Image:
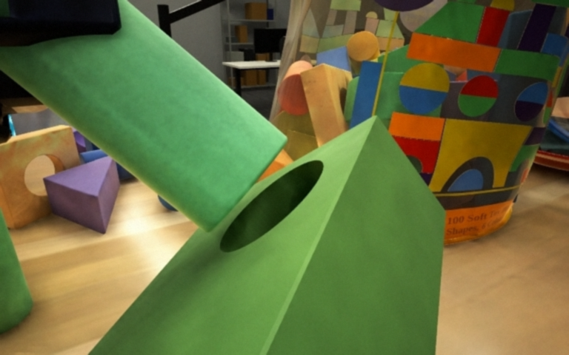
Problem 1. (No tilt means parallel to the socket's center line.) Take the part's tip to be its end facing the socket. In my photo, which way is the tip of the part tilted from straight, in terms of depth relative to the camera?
Toward the camera
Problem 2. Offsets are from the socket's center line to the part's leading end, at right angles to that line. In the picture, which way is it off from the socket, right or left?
left
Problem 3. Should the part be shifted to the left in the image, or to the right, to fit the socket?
It should be shifted to the right.
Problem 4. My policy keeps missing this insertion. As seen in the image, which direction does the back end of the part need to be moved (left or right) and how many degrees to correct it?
Right, 9 degrees
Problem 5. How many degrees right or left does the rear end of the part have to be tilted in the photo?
9° right.
